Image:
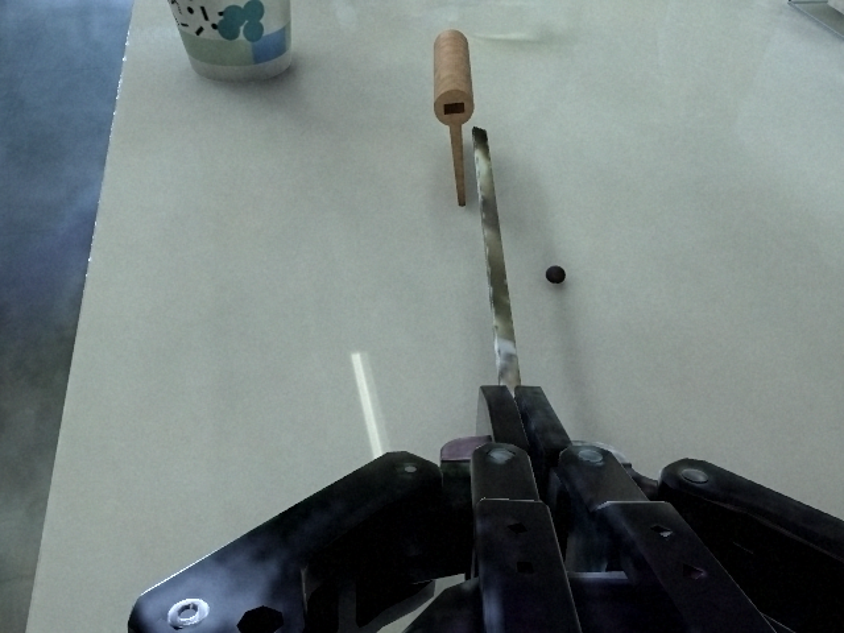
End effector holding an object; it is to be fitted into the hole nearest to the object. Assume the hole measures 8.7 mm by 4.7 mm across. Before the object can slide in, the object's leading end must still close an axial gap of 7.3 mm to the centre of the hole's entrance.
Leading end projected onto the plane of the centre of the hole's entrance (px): [478, 121]
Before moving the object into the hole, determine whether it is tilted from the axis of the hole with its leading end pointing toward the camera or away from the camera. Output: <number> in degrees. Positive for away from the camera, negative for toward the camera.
0
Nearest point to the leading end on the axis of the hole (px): [454, 117]
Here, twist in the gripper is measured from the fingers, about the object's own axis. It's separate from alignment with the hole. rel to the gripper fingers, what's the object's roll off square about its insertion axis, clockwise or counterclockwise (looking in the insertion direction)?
clockwise
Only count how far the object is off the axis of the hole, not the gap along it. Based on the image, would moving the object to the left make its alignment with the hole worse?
No
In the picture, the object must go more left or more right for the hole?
More left
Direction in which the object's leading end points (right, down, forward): [0.00, -0.72, 0.69]
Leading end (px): [479, 130]
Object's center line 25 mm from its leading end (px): [483, 163]
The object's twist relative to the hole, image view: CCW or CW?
CW
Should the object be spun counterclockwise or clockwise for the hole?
Counterclockwise
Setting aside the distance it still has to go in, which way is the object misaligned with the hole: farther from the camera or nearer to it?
Farther
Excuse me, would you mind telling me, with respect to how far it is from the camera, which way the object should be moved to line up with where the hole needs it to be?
Nearer the camera
